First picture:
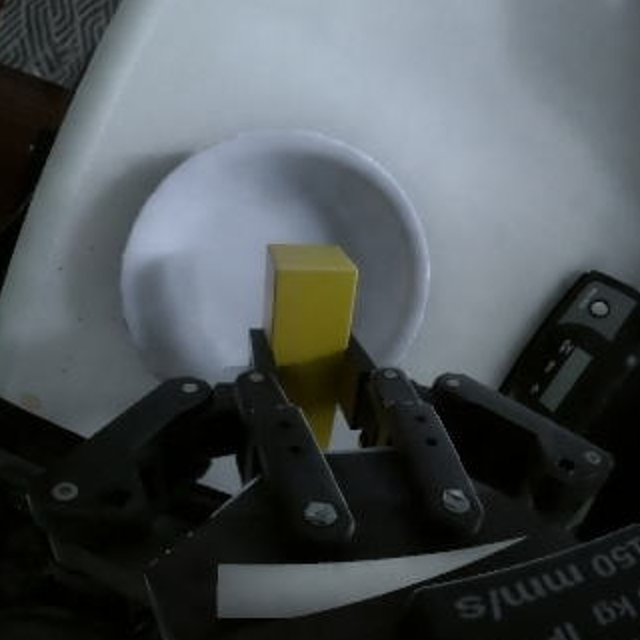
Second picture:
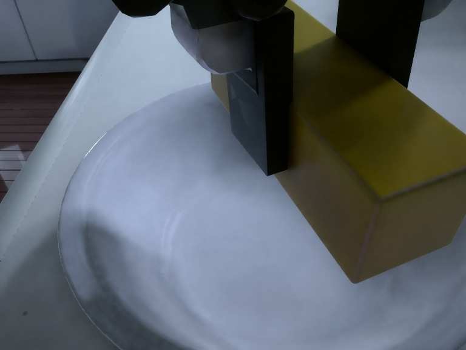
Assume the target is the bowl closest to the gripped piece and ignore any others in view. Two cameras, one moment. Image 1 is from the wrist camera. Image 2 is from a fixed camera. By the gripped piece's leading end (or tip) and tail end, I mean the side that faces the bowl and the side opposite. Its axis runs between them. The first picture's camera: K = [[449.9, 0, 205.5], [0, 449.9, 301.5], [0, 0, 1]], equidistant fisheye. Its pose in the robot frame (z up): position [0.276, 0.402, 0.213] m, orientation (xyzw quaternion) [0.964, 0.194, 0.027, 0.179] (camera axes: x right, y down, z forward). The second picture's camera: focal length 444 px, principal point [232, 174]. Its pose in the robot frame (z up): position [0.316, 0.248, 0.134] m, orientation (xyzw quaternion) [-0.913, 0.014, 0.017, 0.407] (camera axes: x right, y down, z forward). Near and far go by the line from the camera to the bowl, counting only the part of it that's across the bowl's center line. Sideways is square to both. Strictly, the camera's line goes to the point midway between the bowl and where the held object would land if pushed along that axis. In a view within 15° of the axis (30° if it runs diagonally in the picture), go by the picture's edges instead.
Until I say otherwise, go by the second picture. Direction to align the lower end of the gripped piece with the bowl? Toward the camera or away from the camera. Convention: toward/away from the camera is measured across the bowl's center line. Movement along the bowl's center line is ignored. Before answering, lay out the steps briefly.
The second picture: leading end at [308, 152], bowl at [275, 178]
The first picture: leading end at [294, 343], bowl at [282, 295]
Let g be the gap along the axis, d the offset away from the second picture's camera, and s the offset to the right in the second picture
s ≈ 9.4 mm
In the second picture it looks 7.5 mm out along the axis: 0.74 g + 0.67 d - 0.03 s = 7.5
In the first picture it looks 19.5 mm out along the axis: 0.37 g - 0.53 d + 0.76 s = 19.5
Solving: g = 19.4 mm, d = -9.8 mm
Answer: away
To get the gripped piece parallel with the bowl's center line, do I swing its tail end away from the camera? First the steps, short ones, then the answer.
Leading end at [308, 152]
20 mm back along its center line: [317, 91]
If it were straight, that would be at [314, 89]
The difference has a component of 1.4 px toward the camera
At about 2.14 px/mm, that's 1.4 / 2.14 = 0.7 mm
Its tail end leans asin(0.7 / 20) = 2° that way, so its leading end points away from the camera
Answer: yes
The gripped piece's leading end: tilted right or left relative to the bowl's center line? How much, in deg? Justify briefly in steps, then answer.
Leading end at [308, 152]
20 mm back along its center line: [317, 91]
If it were straight, that would be at [314, 89]
The difference has a component of 2.6 px right
At about 4.11 px/mm, that's 2.6 / 4.11 = 0.6 mm
Its tail end leans asin(0.6 / 20) = 2° that way, so its leading end points left
Answer: 2 deg left
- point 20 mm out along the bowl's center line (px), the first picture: [289, 312]
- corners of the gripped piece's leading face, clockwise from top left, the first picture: [266, 243], [337, 244], [314, 423], [255, 424]
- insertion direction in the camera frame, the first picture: [0.02, -0.36, 0.93]
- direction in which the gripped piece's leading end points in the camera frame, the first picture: [0.01, -0.40, 0.92]
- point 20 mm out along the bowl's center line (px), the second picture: [276, 128]
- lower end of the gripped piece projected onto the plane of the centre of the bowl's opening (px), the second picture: [304, 201]
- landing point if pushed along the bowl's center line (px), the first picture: [287, 323]
